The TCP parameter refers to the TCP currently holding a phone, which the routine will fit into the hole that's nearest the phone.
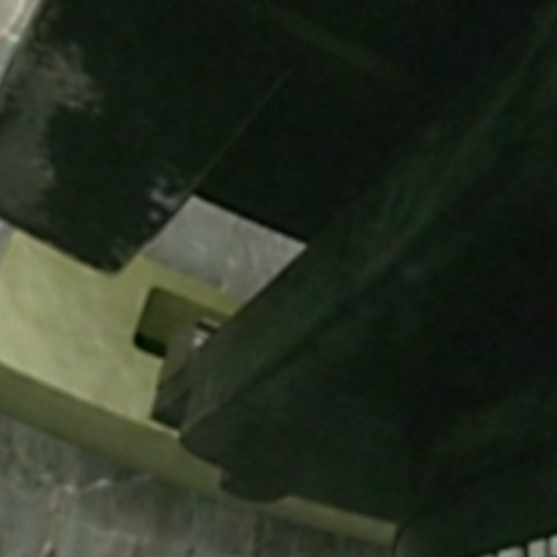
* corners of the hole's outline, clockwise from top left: [150, 282], [480, 398], [476, 459], [129, 346]
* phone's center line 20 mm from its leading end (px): [353, 175]
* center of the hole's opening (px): [317, 381]
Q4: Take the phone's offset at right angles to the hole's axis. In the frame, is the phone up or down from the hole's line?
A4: It's up from the line in the frame.
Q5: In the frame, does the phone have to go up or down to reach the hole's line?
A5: It has to go down in the frame.
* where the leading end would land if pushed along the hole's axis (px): [267, 262]
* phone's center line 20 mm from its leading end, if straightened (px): [351, 187]
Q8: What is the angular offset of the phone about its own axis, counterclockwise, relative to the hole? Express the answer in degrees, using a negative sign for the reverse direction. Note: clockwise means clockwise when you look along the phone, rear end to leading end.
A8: 0
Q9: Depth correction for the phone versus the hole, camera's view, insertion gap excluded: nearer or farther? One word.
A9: nearer
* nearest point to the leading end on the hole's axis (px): [362, 354]
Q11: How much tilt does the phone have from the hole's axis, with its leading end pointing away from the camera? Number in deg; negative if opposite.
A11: -8
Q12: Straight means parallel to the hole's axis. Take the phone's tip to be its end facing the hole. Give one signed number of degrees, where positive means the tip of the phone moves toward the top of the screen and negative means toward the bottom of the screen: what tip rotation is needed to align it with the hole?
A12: 5
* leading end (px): [307, 227]
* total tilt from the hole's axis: 9 degrees
